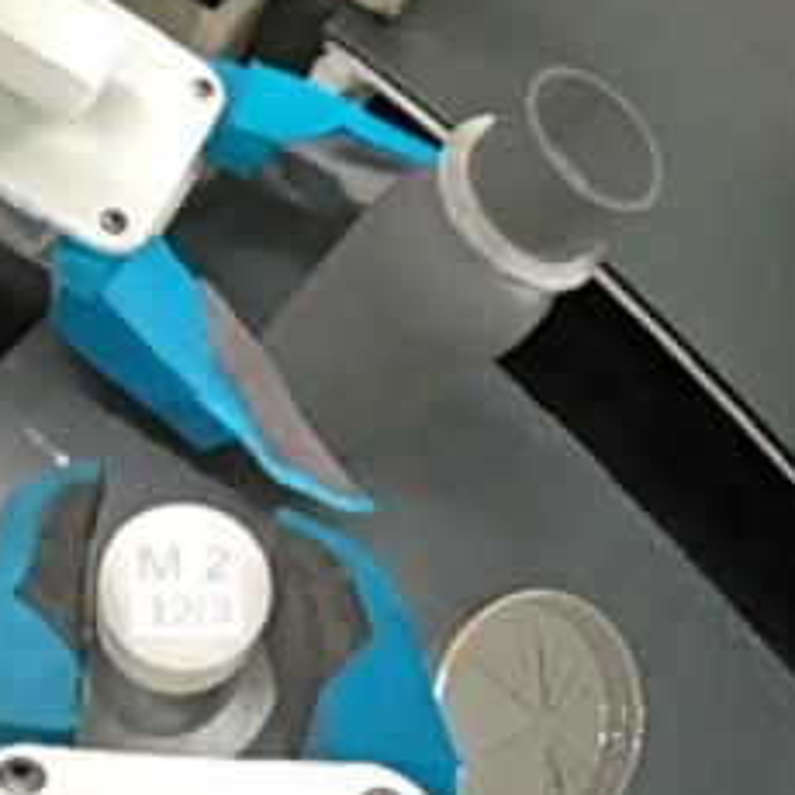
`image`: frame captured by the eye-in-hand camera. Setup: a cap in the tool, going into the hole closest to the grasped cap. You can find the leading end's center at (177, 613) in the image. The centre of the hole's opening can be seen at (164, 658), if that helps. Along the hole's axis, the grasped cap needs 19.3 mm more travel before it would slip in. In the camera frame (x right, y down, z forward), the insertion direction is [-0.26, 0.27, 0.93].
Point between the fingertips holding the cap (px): (186, 525)
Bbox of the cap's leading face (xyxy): [96, 537, 258, 693]
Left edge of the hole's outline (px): (85, 657)
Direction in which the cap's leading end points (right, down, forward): [-0.09, 0.44, 0.89]
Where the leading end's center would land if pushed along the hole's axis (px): (162, 618)
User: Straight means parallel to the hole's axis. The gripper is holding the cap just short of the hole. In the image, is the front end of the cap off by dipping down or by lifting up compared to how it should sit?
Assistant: down
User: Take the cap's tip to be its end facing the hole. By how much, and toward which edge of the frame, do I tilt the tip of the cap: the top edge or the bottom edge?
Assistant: 10° toward the top edge
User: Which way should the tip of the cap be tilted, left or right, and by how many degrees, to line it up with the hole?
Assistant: Left, 9 degrees
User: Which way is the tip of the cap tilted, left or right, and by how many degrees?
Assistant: Right, 9 degrees
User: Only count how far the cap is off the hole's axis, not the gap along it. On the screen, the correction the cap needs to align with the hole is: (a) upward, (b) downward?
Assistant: (b) downward
